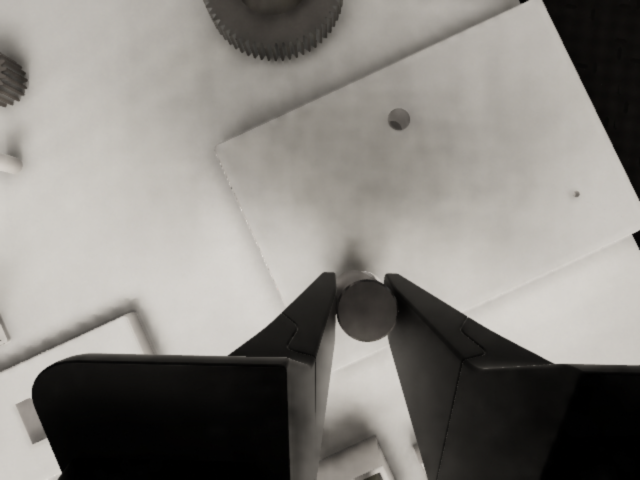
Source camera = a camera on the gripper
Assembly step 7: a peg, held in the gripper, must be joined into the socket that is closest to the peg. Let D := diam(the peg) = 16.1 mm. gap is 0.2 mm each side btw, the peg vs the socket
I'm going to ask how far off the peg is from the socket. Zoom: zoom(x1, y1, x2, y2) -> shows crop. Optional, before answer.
zoom(310, 210, 430, 330)
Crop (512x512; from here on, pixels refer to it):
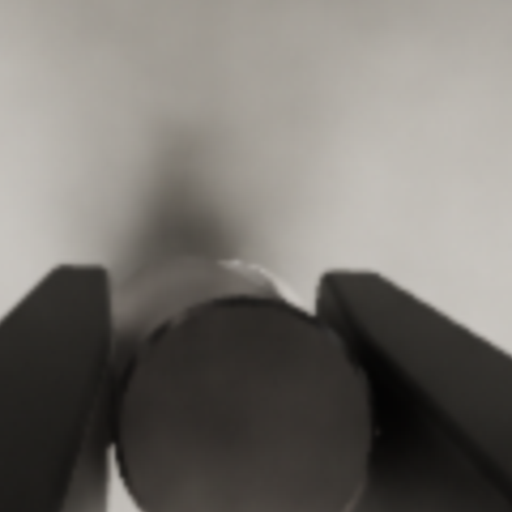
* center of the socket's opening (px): (226, 349)
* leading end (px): (184, 341)
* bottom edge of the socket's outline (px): (226, 438)
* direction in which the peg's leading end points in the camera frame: [0.02, 0.04, 1.00]

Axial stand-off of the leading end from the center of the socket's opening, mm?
Unclear from nearly end-on: about 0 to 15 mm. A side view would settle it.
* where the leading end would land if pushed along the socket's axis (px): (182, 337)
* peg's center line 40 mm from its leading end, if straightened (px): (237, 416)
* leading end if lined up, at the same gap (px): (229, 353)

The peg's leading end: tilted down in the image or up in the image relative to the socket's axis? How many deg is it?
down, 1°

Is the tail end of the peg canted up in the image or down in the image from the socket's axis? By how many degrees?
up, 1°

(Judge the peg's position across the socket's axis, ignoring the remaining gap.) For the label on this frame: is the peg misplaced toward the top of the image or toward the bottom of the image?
Top

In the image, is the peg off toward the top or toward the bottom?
Top
